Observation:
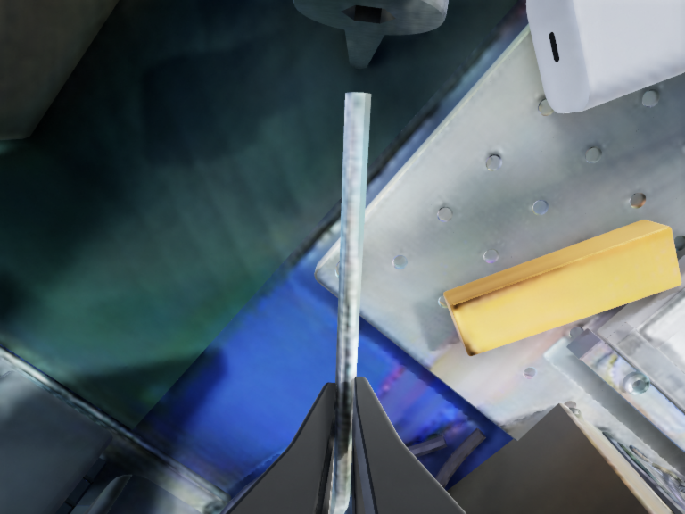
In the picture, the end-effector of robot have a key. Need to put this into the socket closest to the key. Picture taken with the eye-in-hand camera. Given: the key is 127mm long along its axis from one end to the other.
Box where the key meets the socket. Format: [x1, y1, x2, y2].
[210, 0, 510, 300]
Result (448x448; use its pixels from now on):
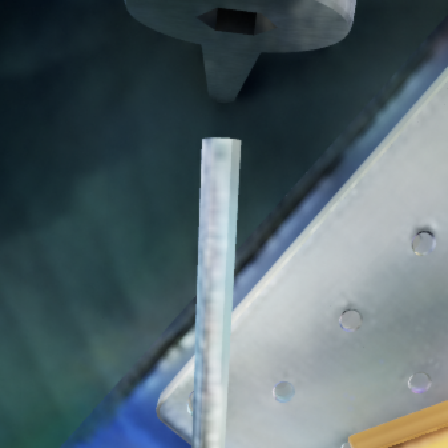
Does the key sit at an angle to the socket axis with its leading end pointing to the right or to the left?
Left
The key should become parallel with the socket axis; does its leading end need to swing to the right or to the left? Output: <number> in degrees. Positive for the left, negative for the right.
-4
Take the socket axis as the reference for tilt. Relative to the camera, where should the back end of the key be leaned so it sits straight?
Toward the camera
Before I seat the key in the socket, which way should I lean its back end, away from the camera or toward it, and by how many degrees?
Toward the camera, by 2 degrees.
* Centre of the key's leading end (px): x=221, y=139
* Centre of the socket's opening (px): x=236, y=22
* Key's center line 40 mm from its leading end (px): x=209, y=400
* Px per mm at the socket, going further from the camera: 2.2
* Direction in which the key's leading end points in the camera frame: [0.04, -0.95, -0.32]
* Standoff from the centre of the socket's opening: 14.9 mm
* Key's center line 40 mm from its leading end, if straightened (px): x=191, y=401
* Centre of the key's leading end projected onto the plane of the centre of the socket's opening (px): x=235, y=23
